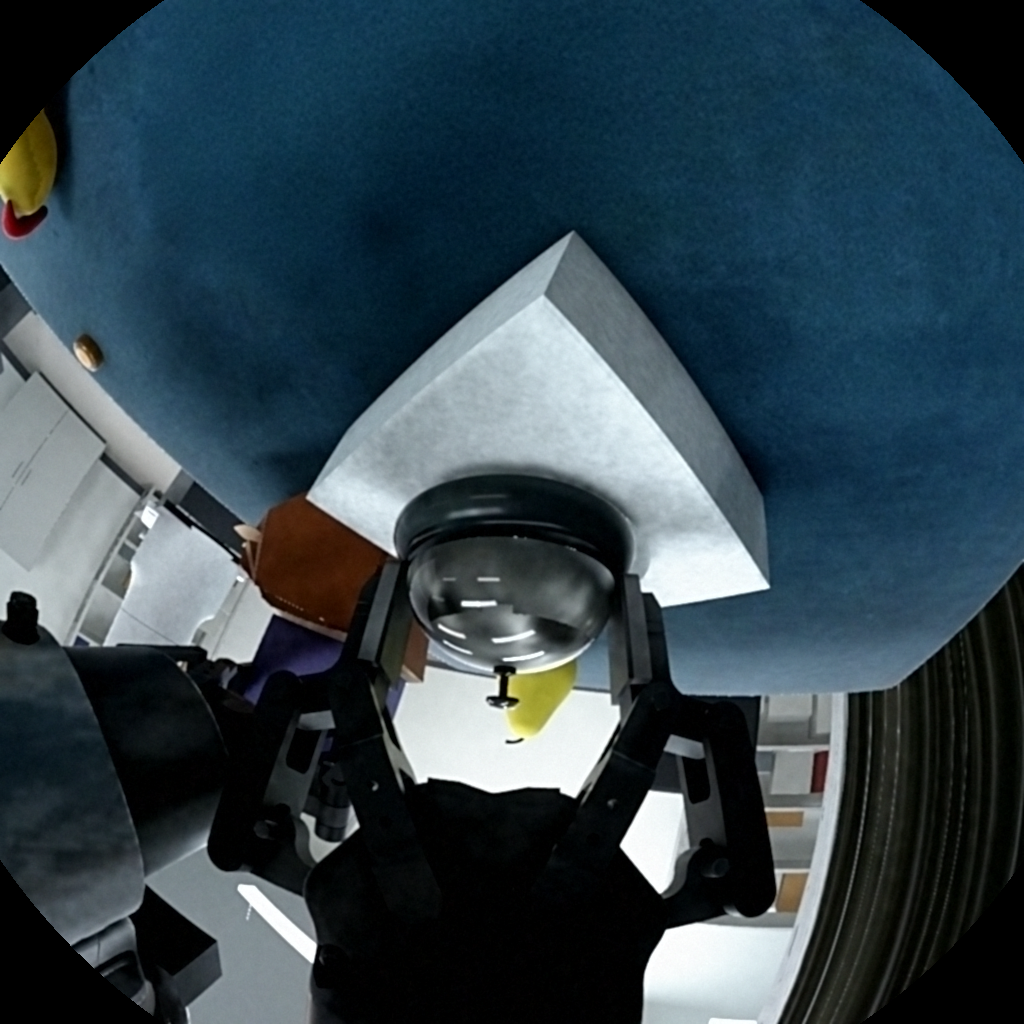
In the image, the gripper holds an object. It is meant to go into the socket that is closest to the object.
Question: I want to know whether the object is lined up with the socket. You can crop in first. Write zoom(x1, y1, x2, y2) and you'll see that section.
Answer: zoom(170, 210, 640, 680)
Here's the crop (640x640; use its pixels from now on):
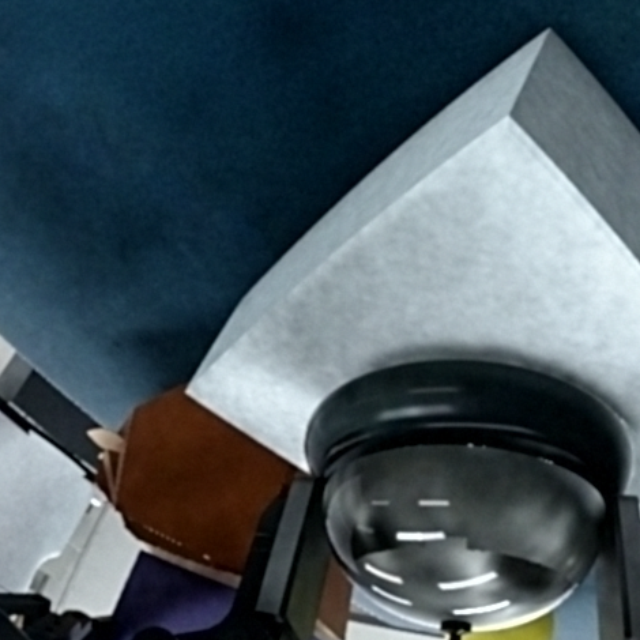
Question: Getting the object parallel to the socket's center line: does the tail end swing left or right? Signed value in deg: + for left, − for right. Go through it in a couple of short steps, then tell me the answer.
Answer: Leading end at [468, 463]
30 mm back along its center line: [459, 577]
If it were straight, that would be at [435, 574]
The difference has a component of 24.0 px right
At about 4.4 px/mm, that's 24.0 / 4.4 = 5.5 mm
Its tail end leans asin(5.5 / 30) = 11° that way, so its leading end points left
=> 11
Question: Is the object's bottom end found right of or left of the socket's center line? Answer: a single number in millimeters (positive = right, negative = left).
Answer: -7.8
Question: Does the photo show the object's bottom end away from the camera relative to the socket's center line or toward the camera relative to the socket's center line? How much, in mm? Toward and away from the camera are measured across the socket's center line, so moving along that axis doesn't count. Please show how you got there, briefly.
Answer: Leading end at [468, 463], socket at [499, 462]
Gap along the axis ≈ 8.0 mm
Pushed straight in, it lands at [476, 436]
Its miss has a component of 19.4 px toward the camera
Scale that way ≈ 1.85 px/mm
Offset = 19.4 / 1.85 = 10.5 mm
=> Toward, 10.5 mm
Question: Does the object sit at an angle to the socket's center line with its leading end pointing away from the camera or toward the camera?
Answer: Away
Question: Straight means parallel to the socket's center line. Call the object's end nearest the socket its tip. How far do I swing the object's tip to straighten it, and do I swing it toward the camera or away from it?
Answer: 2°, toward the camera
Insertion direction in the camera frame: [0.25, -0.81, 0.53]
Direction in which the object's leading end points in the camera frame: [0.07, -0.82, 0.57]
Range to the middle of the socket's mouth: 15.8 cm
